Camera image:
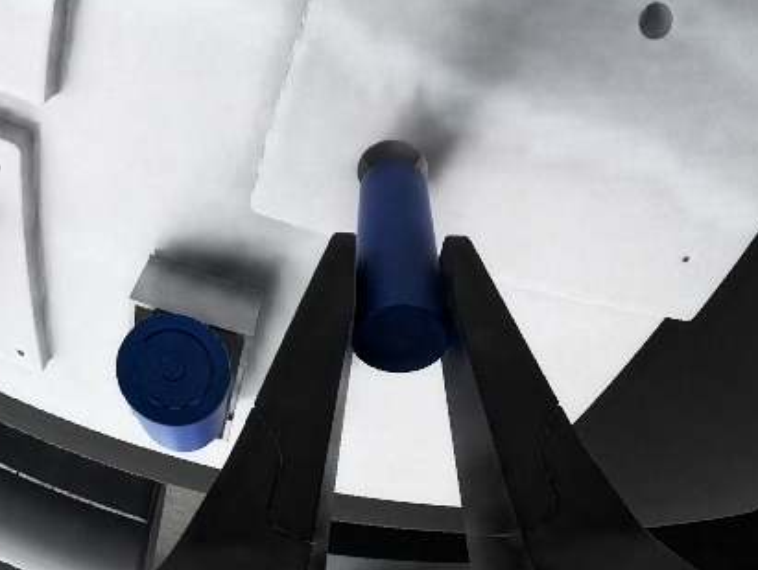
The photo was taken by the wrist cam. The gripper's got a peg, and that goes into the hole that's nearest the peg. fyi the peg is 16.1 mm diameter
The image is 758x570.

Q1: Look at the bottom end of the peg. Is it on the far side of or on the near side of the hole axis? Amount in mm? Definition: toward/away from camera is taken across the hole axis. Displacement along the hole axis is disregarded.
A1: far side, 2 mm
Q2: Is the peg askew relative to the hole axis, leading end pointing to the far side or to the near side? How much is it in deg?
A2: far side, 1.3°
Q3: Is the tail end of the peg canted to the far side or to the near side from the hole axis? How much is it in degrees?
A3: near side, 1.3°
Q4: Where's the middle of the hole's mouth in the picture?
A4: [392, 171]
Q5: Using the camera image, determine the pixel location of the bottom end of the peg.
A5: [393, 190]
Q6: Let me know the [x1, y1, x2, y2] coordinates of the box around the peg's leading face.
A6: [359, 159, 427, 218]
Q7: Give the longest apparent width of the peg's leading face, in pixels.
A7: 68 px
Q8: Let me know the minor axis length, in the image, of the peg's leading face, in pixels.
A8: 59 px
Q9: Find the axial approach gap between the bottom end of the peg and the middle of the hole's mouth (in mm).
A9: 5 mm
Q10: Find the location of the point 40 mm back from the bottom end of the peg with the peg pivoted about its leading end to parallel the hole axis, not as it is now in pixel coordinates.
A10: [399, 309]
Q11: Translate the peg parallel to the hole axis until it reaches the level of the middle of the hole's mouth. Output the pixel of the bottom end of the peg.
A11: [393, 179]
